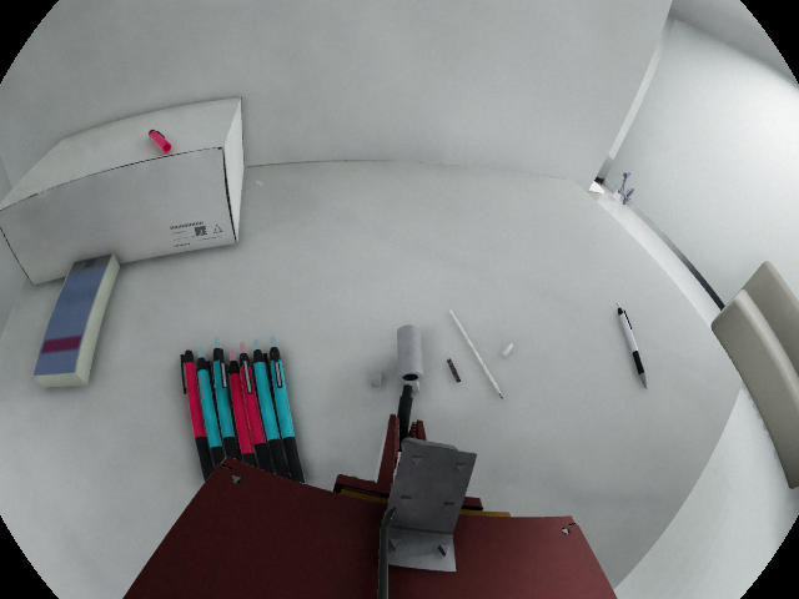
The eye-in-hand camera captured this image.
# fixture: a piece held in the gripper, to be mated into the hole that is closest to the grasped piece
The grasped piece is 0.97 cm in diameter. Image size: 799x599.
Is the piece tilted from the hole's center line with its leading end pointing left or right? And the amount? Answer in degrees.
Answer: right, 10°
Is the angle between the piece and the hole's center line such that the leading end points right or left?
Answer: right
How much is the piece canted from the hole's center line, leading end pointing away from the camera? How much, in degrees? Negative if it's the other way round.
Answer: -3
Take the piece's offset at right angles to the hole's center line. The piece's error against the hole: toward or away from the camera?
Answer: Toward
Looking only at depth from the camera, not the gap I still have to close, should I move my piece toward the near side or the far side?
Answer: Toward the far side.
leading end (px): (408, 386)
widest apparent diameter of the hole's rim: 14 px
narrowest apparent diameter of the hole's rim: 6 px
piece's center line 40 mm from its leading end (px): (400, 439)
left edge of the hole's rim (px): (403, 377)
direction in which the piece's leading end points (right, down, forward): [0.14, -0.78, 0.61]
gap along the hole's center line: 10 mm
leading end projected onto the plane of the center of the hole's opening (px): (407, 374)
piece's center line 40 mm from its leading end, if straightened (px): (409, 439)
